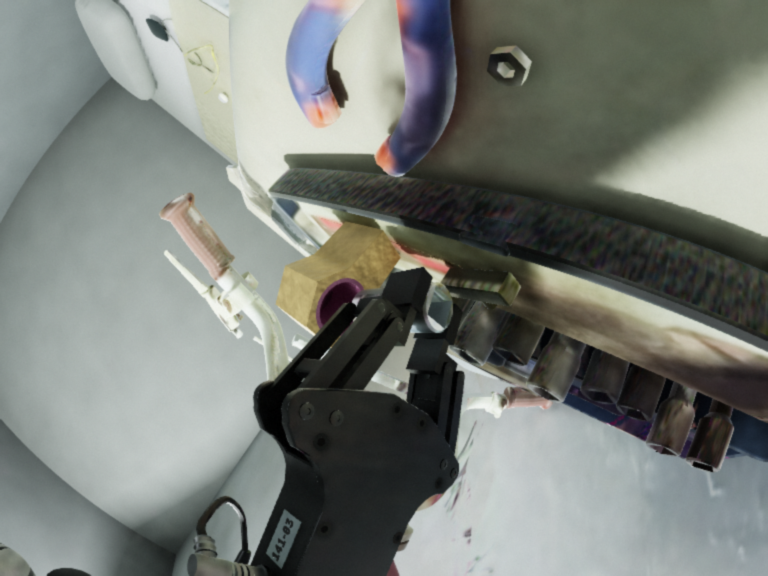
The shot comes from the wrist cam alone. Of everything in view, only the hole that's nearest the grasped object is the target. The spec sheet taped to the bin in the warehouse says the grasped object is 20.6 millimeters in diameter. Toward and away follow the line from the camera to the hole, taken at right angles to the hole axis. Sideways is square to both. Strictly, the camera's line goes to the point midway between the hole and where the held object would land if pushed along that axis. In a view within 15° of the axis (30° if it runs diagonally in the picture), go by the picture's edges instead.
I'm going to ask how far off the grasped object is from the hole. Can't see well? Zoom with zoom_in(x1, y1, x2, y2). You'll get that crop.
zoom_in(270, 230, 490, 450)
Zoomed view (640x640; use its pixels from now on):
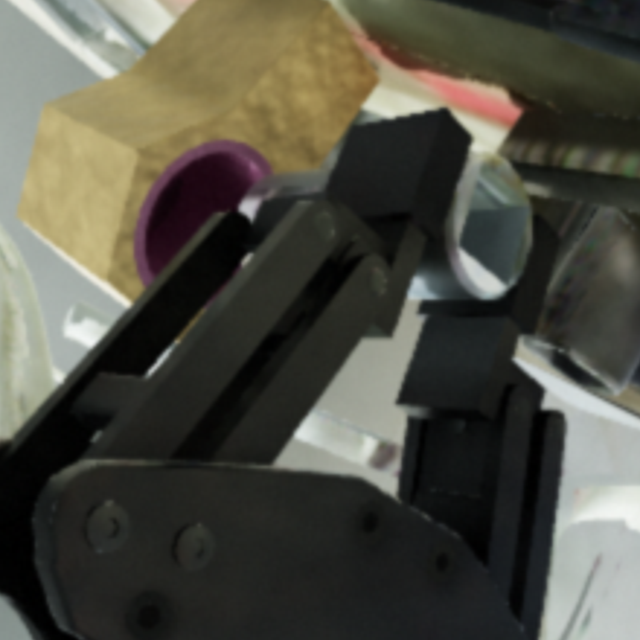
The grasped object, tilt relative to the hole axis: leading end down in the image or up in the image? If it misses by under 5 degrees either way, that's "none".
Down
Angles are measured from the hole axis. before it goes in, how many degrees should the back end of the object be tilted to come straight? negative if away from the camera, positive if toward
-8.7°
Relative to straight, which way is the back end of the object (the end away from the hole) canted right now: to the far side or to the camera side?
Camera side
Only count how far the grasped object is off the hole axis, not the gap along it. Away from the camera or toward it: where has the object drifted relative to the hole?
Away from it
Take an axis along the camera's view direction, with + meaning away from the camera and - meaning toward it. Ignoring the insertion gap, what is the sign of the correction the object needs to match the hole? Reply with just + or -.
-
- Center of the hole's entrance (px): (210, 227)
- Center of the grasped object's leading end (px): (279, 233)
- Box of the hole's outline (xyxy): [144, 151, 271, 300]
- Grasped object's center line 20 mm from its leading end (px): (364, 230)
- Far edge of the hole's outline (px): (259, 252)
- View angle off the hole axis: 42.4 degrees
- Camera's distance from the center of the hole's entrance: 16.5 cm
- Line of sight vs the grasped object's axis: 41.6 degrees
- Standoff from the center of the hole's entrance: 7 mm
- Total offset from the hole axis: 9 mm
